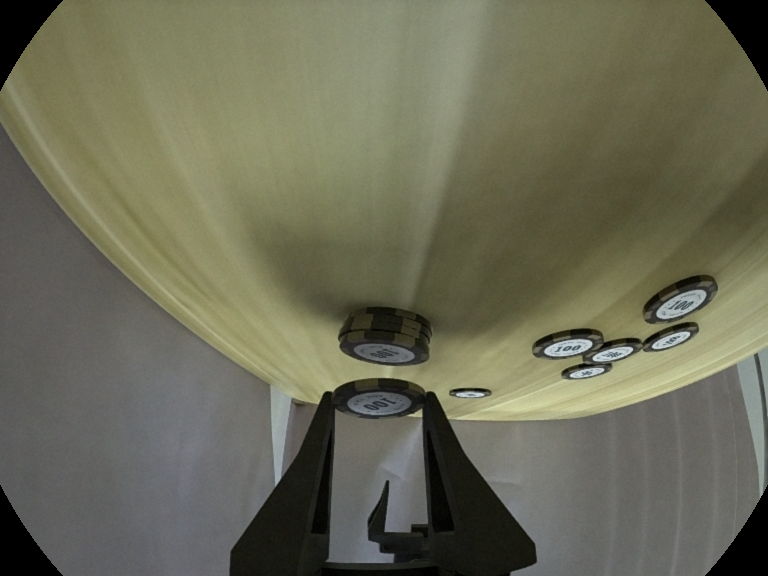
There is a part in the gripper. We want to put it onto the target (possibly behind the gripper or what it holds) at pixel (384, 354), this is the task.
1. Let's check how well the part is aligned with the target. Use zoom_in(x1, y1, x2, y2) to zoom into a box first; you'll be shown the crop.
zoom_in(300, 310, 450, 460)
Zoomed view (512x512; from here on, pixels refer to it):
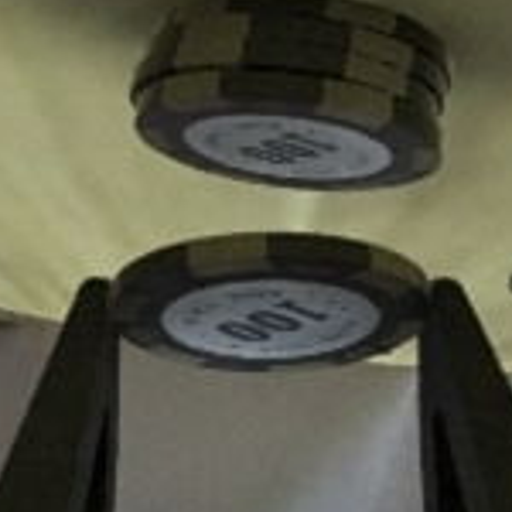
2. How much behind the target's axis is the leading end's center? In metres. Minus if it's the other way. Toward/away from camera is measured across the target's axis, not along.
0.002
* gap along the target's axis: 0.019 m
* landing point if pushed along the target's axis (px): [287, 155]
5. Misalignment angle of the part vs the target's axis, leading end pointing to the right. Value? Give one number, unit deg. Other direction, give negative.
-7
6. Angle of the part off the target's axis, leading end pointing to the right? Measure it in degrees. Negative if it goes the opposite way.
-7
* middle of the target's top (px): [287, 151]
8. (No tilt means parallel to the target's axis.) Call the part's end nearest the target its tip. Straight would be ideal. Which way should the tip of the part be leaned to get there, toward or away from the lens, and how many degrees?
Toward the lens, 15°
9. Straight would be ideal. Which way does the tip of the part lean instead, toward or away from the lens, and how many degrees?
Away from the lens, 15°
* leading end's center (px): [270, 299]
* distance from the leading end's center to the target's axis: 0.002 m
